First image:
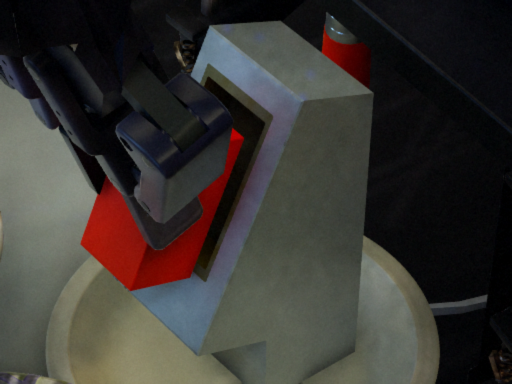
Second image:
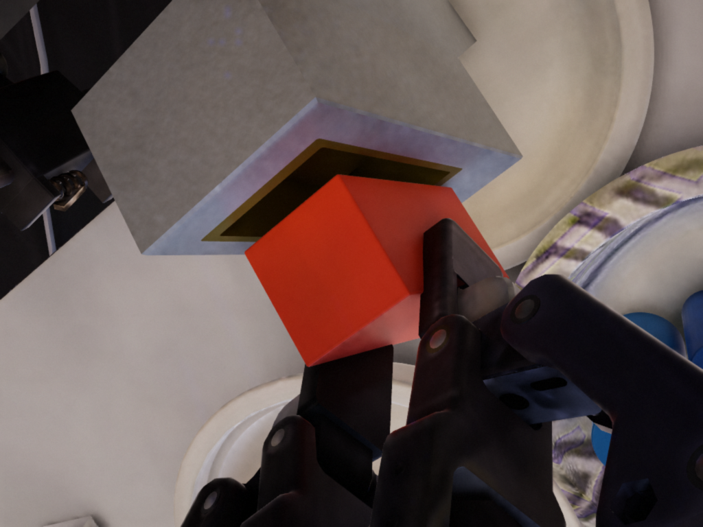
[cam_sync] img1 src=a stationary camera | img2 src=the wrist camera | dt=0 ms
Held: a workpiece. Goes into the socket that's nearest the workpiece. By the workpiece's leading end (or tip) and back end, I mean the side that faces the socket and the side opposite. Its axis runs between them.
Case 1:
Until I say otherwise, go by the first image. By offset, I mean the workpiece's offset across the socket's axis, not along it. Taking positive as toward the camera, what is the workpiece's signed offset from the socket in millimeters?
-6.5 mm
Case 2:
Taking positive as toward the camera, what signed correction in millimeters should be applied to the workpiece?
+6.5 mm
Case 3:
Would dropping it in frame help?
No
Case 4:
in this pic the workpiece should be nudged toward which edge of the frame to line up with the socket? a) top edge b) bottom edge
a
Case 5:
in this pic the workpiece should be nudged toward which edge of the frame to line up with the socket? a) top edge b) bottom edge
a
